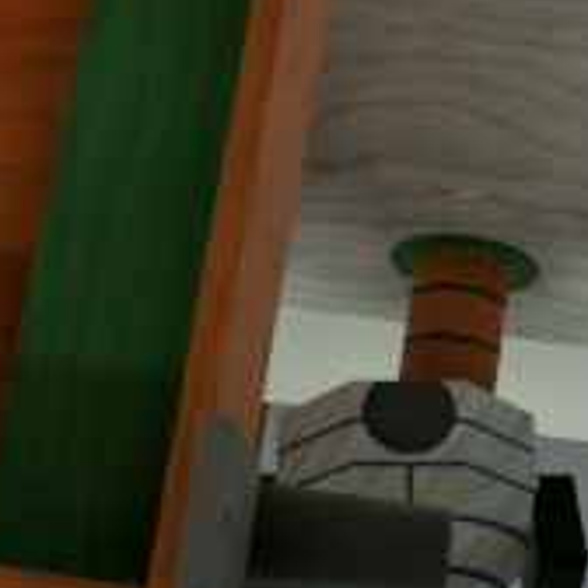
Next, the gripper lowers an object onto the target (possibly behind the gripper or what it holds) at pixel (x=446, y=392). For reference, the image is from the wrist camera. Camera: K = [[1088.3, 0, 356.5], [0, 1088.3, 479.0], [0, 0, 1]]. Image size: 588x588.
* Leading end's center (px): [404, 435]
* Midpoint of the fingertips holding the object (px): [405, 514]
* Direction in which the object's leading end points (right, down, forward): [0.00, -0.93, 0.38]
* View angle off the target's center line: 74°
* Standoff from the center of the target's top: 7.6 mm
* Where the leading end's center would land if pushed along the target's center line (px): [411, 388]

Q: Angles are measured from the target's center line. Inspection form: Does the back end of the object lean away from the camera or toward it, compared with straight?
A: The back end leans 11° toward the camera.

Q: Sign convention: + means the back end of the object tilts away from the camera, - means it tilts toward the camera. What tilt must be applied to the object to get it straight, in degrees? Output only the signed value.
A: +11

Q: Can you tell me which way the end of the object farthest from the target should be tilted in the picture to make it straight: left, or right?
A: Left

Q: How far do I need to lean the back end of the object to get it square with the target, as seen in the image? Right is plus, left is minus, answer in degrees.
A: -8°
